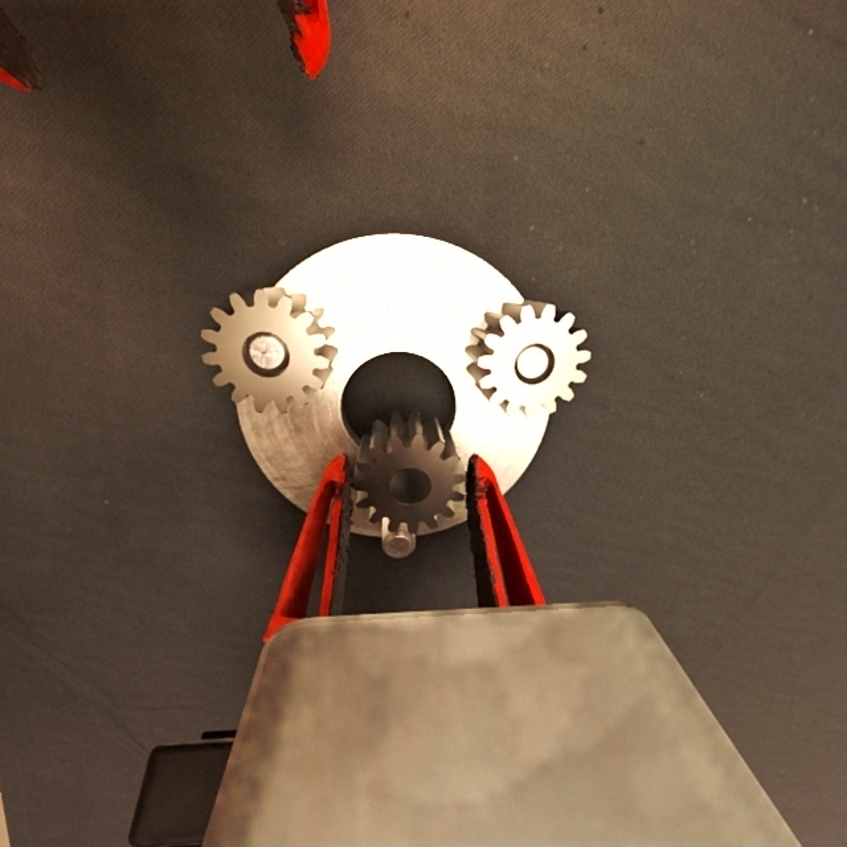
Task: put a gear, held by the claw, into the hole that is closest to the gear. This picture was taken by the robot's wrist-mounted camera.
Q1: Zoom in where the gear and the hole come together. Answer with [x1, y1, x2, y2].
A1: [290, 300, 560, 570]
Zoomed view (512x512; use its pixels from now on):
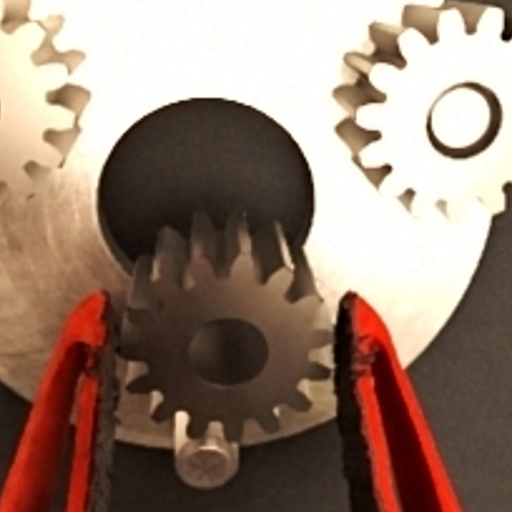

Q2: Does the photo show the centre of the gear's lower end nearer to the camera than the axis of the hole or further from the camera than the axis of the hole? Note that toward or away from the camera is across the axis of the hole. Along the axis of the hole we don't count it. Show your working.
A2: Leading end at (223, 295), hole at (207, 205)
Gap along the axis ≈ 11.0 mm
Pushed straight in, it lands at (221, 275)
Its miss has a component of 71.4 px further from the camera
Scale that way ≈ 3.93 px/mm
Offset = 71.4 / 3.93 = 18.2 mm
=> further
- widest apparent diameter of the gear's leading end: 187 px
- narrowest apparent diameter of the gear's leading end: 167 px
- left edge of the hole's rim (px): (97, 217)
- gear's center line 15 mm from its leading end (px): (226, 327)
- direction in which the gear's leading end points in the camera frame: [-0.07, -0.36, 0.93]
